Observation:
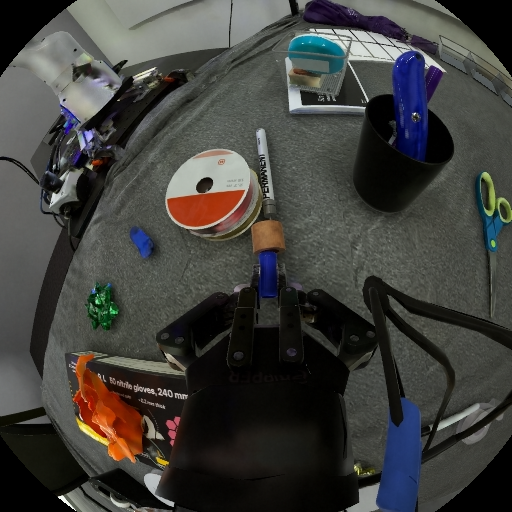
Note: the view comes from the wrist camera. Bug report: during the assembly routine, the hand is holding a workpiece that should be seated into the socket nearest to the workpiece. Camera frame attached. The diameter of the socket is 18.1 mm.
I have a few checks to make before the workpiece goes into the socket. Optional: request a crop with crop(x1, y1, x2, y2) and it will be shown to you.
crop(220, 220, 320, 320)
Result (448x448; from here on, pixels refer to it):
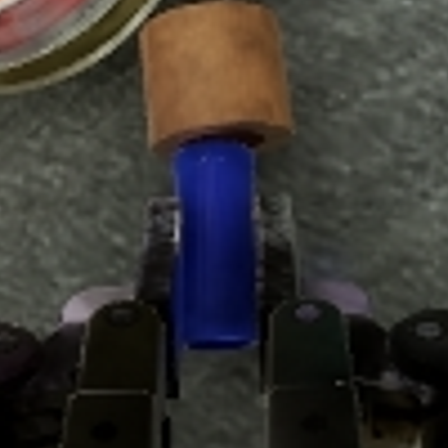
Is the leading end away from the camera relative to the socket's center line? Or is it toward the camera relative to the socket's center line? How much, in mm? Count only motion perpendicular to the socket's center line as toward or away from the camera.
Can't tell exactly from this view: probably between 5.0 mm toward and 10.0 mm away. A closer look or another angle would help.
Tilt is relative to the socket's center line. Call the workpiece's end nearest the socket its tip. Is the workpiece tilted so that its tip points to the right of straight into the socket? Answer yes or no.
yes
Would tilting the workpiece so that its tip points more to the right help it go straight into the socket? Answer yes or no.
no
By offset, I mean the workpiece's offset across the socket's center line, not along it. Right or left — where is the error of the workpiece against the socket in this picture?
Left
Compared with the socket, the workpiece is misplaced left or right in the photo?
Left
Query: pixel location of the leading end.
[213, 153]
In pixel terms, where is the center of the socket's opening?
[222, 143]
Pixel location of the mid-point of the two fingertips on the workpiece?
[218, 245]
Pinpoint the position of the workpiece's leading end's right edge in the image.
[254, 151]
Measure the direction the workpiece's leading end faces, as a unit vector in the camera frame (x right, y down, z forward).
[-0.02, -0.94, 0.33]
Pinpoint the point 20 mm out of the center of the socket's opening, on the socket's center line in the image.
[233, 237]
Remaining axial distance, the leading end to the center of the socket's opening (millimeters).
1.5 mm
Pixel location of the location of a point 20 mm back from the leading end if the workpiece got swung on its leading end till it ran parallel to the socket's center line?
[223, 247]
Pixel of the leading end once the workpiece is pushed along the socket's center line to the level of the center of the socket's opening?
[212, 147]
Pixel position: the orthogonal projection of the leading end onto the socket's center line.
[223, 150]
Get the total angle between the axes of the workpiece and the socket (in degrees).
7°
